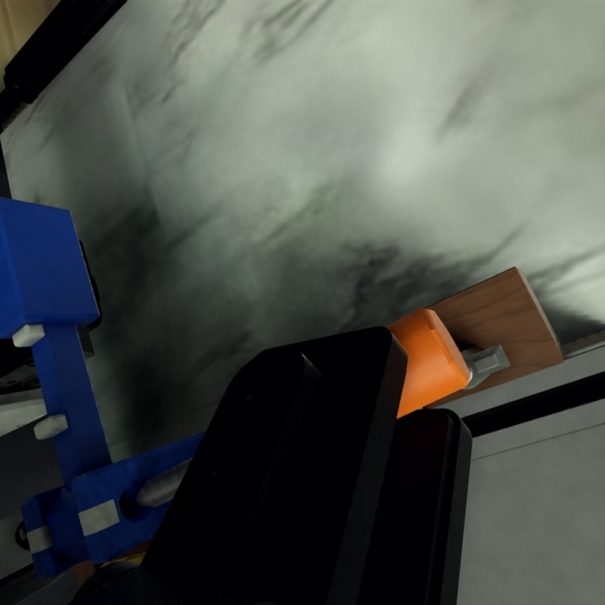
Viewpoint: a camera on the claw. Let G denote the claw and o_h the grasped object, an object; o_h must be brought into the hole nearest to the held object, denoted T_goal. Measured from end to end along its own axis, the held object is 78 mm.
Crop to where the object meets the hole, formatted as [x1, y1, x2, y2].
[100, 460, 200, 560]
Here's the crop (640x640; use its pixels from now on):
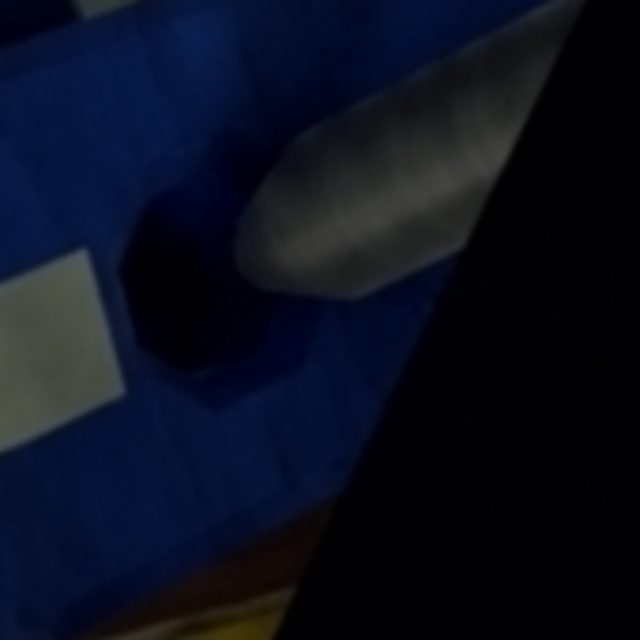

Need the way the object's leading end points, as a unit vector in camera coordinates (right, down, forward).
[-0.81, 0.49, 0.33]

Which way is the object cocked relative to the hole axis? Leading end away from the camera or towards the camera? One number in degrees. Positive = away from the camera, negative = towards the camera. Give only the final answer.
-7

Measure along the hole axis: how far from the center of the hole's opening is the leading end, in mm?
2 mm

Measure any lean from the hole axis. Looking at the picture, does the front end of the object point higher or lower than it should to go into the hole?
lower

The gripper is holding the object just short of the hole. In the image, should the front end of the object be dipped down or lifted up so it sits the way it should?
up

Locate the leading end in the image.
[260, 250]

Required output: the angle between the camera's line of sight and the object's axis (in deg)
44

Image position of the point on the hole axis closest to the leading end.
[255, 254]

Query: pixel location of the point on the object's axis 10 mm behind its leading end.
[458, 149]

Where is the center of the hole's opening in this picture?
[222, 266]

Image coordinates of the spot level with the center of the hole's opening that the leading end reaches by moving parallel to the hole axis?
[227, 262]
